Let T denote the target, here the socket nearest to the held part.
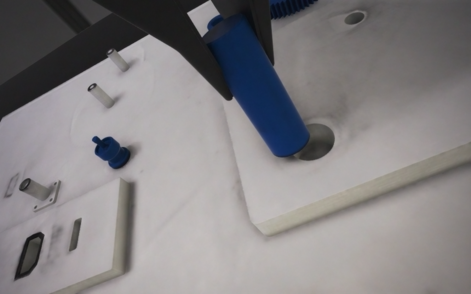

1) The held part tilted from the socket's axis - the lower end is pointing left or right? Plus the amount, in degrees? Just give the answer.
4.6 degrees right
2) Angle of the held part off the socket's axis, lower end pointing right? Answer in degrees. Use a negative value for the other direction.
4.6
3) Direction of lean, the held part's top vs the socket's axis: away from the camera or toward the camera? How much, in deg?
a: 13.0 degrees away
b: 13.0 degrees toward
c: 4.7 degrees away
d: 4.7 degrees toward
a
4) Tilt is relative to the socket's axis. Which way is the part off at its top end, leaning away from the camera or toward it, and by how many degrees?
Away from the camera, 13.0°
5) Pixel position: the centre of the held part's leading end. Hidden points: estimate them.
[290, 142]
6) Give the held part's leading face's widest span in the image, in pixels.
43
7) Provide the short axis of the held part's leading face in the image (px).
26
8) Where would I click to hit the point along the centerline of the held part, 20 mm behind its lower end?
[266, 102]
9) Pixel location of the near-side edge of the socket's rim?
[319, 158]
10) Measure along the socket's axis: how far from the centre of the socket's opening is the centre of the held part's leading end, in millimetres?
4.1 mm
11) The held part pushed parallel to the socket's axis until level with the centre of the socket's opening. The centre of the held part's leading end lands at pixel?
[293, 148]
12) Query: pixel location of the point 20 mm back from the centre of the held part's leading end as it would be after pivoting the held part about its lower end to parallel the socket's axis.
[273, 108]
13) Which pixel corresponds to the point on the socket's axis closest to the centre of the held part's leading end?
[308, 134]
